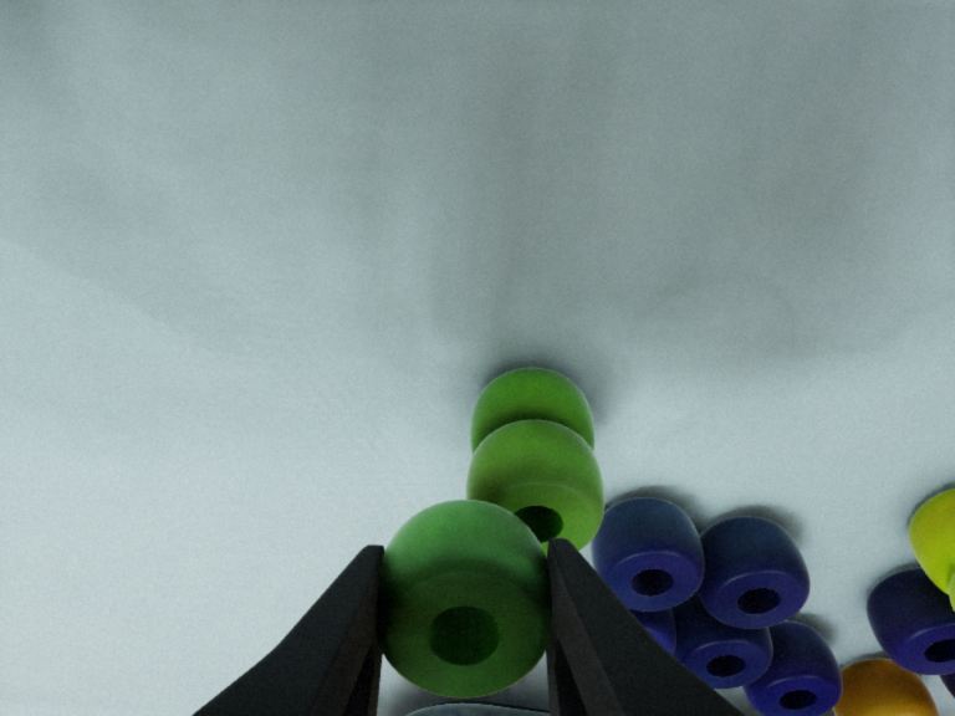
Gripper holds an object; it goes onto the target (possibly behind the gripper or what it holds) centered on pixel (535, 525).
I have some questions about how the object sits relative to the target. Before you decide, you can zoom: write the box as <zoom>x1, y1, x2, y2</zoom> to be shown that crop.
<zoom>250, 216, 750, 716</zoom>
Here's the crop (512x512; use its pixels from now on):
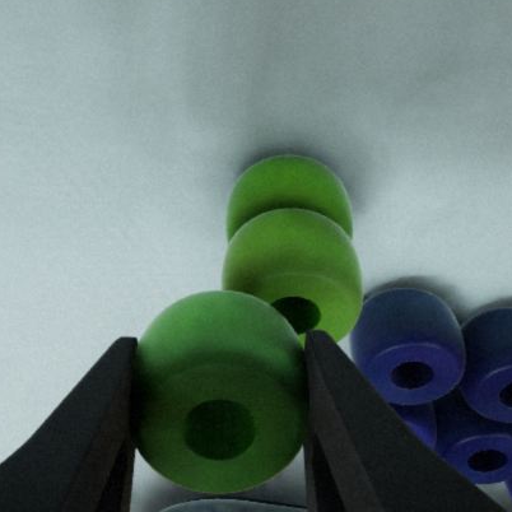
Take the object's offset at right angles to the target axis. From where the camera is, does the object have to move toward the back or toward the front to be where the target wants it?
back
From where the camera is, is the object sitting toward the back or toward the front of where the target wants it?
front
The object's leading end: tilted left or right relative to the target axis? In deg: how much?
Left, 3°
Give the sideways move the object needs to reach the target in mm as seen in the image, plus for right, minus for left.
+13.1 mm
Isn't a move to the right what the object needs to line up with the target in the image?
Yes
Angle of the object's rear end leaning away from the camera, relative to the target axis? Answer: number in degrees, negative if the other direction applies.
-15
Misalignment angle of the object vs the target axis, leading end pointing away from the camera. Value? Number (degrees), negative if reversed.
15
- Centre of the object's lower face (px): (219, 352)
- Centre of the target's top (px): (292, 316)
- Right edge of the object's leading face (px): (295, 351)
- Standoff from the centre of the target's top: 15.1 mm
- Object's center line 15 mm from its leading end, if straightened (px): (214, 432)
